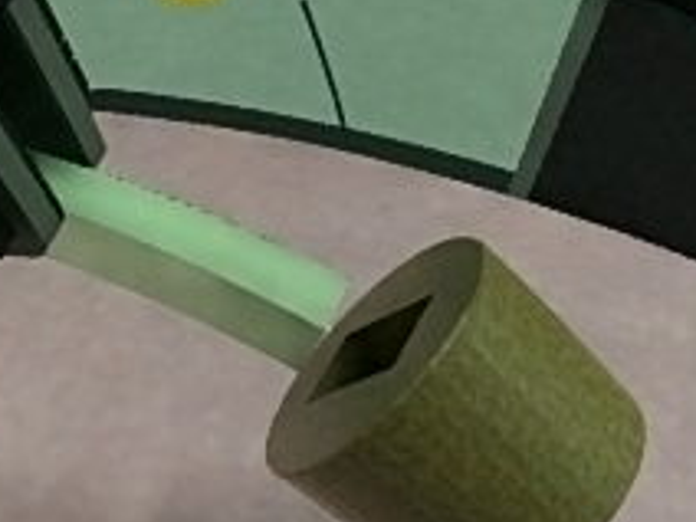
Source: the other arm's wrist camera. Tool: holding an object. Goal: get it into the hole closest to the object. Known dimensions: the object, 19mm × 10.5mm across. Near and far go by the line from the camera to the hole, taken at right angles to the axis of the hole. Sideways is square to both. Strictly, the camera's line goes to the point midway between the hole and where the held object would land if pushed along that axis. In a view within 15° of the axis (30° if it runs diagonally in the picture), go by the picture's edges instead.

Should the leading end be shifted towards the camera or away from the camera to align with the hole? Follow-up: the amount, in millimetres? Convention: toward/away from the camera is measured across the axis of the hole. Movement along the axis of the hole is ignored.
6.2 mm towards
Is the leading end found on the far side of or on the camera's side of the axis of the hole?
far side
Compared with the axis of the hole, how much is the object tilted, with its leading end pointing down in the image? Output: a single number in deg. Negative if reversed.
-14.2
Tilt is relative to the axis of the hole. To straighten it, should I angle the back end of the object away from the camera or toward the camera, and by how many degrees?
Toward the camera, 11.0 degrees
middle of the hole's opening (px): (367, 349)
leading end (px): (323, 328)
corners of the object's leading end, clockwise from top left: (350, 280), (326, 330), (298, 372), (320, 325)
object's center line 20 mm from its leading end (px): (206, 275)
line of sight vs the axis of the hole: 72.8°
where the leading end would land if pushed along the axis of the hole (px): (351, 350)
